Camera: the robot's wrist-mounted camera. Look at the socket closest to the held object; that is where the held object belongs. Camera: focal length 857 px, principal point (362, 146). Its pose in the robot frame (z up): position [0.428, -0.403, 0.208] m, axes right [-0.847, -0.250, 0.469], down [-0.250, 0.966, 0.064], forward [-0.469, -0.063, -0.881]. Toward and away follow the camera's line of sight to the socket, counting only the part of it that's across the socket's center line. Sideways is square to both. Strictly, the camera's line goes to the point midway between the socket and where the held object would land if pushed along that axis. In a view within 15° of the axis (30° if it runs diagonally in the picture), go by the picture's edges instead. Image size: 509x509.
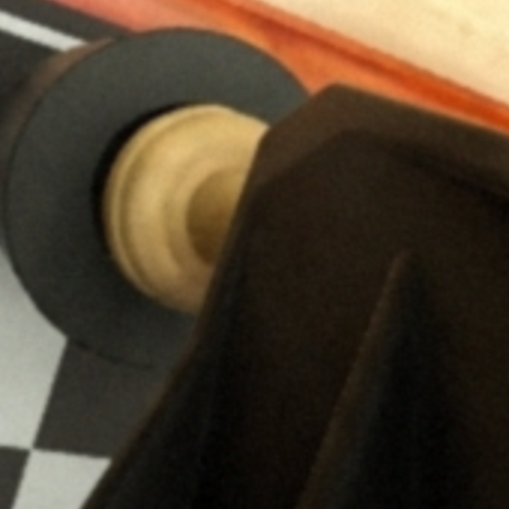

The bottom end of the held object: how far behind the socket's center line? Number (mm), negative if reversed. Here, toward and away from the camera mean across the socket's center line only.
-2

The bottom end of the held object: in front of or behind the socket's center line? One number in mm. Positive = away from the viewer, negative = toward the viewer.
-2

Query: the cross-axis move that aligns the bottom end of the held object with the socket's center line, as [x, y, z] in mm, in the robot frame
[-1.6, 0.0, 0.0]

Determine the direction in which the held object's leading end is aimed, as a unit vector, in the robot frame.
[0.09, 0.00, -1.00]

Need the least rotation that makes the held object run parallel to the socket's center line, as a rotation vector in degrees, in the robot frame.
[0, 5, 0]

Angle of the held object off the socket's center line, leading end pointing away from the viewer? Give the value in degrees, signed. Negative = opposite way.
-5

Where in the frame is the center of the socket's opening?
(188, 200)

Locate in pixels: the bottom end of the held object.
(200, 206)

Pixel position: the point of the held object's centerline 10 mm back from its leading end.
(227, 216)

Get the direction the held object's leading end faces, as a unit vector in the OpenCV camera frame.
[-0.54, -0.08, 0.84]

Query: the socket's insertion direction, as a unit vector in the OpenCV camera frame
[-0.47, -0.06, 0.88]

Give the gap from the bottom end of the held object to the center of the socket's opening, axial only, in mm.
11

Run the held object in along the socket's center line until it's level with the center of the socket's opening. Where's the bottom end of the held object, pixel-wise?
(179, 197)

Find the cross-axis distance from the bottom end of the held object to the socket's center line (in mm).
2
